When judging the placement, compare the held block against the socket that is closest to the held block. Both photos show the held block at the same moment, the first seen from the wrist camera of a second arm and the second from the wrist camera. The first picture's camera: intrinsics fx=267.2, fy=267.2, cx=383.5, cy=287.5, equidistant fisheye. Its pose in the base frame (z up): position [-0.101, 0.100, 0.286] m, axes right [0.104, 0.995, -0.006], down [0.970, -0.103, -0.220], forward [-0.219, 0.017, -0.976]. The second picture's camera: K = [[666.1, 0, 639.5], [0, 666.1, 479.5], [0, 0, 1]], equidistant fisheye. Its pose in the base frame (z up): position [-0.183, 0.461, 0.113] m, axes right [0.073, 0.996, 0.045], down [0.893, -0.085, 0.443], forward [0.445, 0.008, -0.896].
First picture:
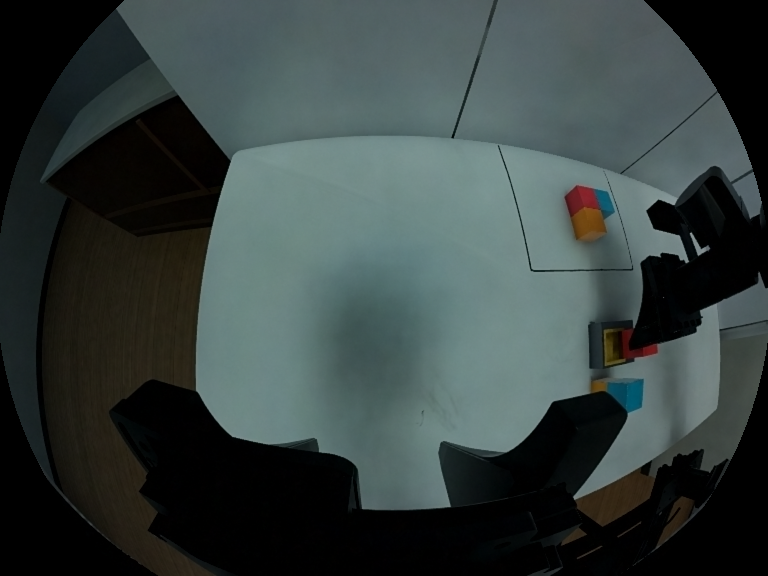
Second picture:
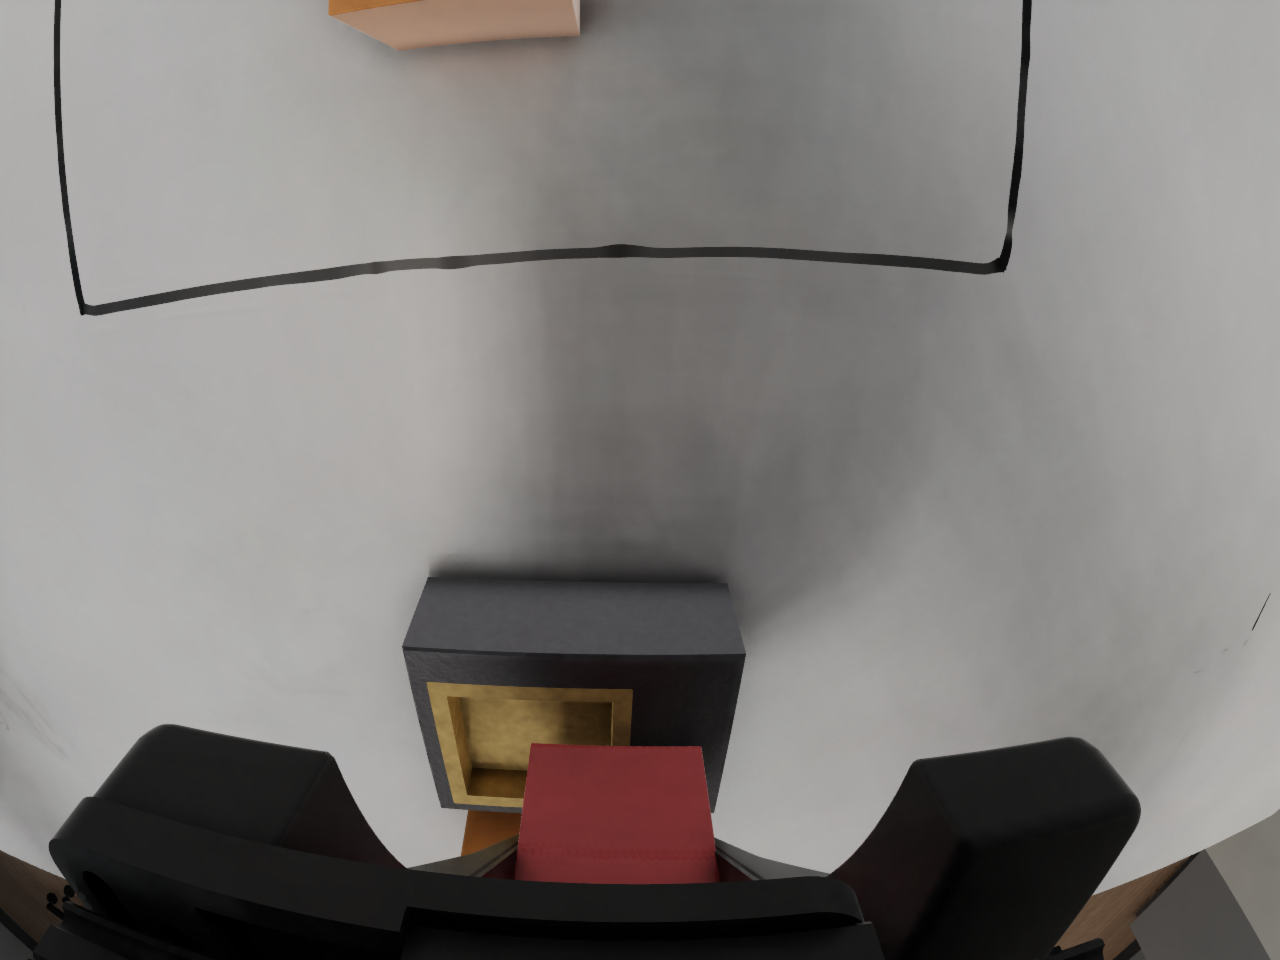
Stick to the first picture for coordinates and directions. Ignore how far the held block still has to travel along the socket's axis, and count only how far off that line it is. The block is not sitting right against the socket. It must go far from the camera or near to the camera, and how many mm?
Near to the camera, by 21.3 mm.
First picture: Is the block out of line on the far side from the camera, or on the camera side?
On the far side from the camera, 21.3 mm.
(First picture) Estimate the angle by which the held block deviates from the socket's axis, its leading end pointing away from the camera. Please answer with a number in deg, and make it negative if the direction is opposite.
1
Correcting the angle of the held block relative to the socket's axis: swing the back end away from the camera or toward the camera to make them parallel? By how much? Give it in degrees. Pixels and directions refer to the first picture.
Away, 1°
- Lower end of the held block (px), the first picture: [630, 343]
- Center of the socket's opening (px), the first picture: [615, 346]
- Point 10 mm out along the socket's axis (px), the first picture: [619, 345]
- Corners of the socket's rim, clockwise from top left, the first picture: [605, 332], [622, 330], [623, 358], [606, 362]
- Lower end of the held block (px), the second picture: [614, 797]
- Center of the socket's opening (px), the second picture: [533, 754]
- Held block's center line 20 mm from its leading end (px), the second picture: [614, 862]
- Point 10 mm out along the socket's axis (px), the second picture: [531, 782]
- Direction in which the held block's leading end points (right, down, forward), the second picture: [-0.03, -0.40, 0.92]
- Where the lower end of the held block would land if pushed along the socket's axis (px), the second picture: [613, 753]
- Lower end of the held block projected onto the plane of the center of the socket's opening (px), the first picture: [623, 344]
